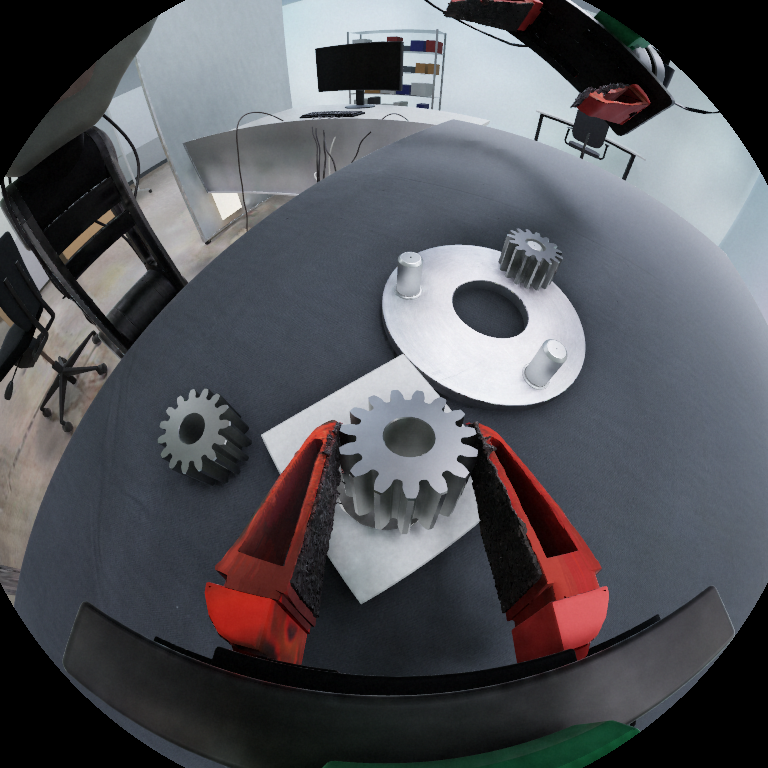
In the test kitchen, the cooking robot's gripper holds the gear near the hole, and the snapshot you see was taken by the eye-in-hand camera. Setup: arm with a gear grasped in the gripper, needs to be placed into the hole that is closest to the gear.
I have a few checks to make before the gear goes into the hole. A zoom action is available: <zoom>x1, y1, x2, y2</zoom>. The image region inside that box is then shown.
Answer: <zoom>310, 360, 540, 590</zoom>
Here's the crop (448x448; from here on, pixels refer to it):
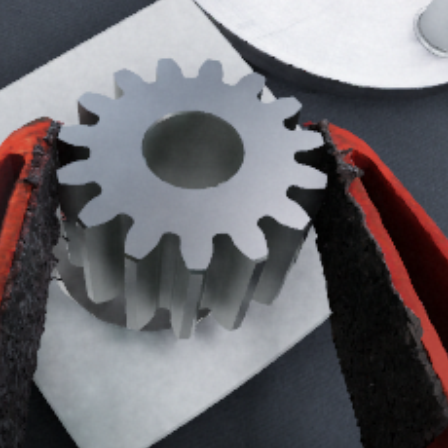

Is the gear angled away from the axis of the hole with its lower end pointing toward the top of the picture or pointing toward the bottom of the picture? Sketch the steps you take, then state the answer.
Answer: Lower end at (182, 234)
20 mm back along its center line: (190, 169)
If it were straight, that would be at (191, 208)
The difference has a component of 42.1 px toward the top of the picture
At about 6.14 px/mm, that's 42.1 / 6.14 = 6.9 mm
Its top leans asin(6.9 / 20) = 20° that way, so its lower end points toward the bottom of the picture
=> down

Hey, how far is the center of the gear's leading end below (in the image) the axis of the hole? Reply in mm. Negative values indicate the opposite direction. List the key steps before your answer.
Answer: Lower end at (182, 234), hole at (151, 219)
Gap along the axis ≈ 7.4 mm
Pushed straight in, it lands at (180, 241)
Its miss has a component of 22.7 px toward the bottom of the picture
Scale that way ≈ 4.87 px/mm
Offset = 22.7 / 4.87 = 4.7 mm
=> 4.7
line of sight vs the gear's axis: 32 degrees
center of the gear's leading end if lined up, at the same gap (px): (151, 210)
